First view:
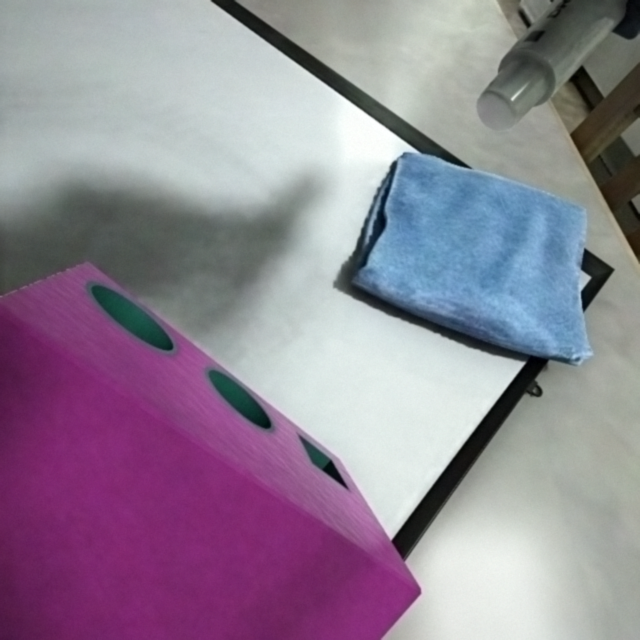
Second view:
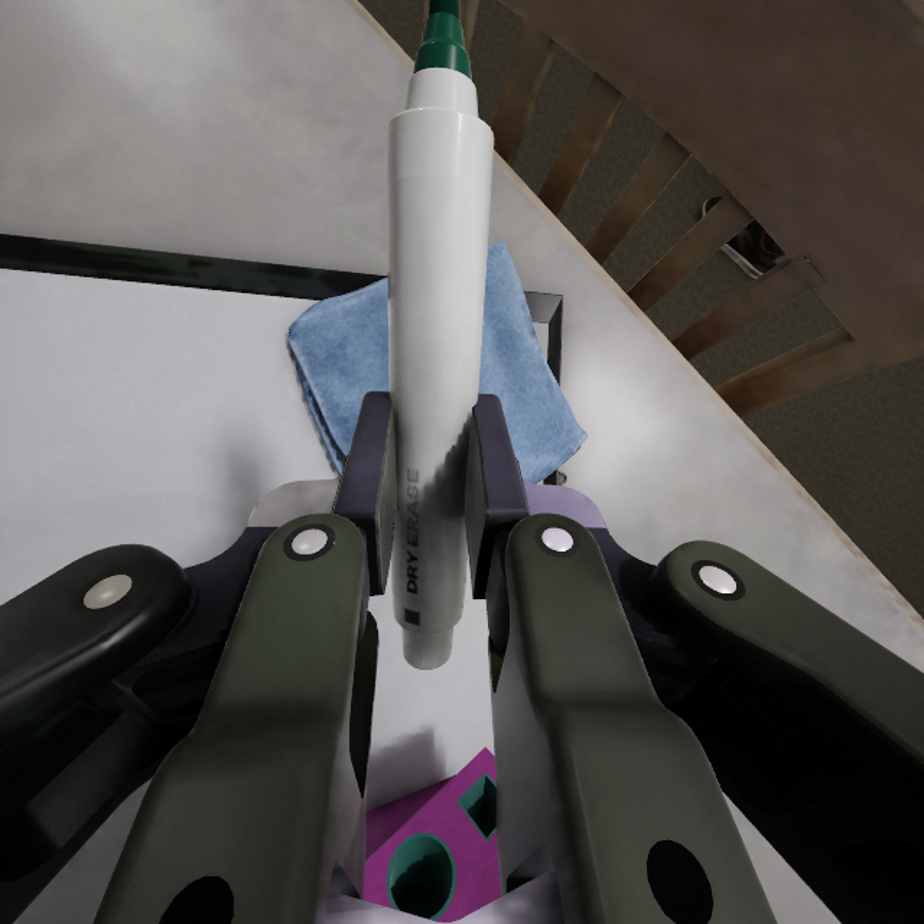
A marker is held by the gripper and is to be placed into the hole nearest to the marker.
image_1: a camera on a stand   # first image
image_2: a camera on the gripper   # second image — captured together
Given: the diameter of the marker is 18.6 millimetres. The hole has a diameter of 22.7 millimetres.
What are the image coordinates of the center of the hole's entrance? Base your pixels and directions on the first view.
[240, 398]

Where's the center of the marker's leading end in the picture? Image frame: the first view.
[494, 113]

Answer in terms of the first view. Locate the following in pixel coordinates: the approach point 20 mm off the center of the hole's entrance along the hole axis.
[290, 345]

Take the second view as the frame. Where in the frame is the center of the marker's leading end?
[427, 651]

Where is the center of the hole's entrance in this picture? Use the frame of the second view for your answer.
[421, 875]

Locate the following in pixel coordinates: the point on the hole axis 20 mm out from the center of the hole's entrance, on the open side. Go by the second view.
[424, 842]

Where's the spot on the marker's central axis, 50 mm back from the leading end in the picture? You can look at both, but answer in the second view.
[431, 479]

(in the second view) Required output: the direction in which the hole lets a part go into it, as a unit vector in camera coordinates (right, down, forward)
[-0.07, 0.94, 0.35]

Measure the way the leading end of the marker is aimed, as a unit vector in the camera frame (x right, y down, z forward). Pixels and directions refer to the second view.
[-0.05, 0.94, 0.33]

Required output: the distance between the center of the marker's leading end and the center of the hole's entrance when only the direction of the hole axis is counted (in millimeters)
107.7 mm

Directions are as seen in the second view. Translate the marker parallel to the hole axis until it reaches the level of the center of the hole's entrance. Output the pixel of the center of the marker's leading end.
[414, 877]

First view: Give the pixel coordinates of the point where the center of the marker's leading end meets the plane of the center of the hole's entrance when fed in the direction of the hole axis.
[233, 391]

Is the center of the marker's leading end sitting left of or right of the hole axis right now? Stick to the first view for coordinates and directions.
Left

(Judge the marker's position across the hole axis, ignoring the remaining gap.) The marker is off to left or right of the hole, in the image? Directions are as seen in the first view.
Left
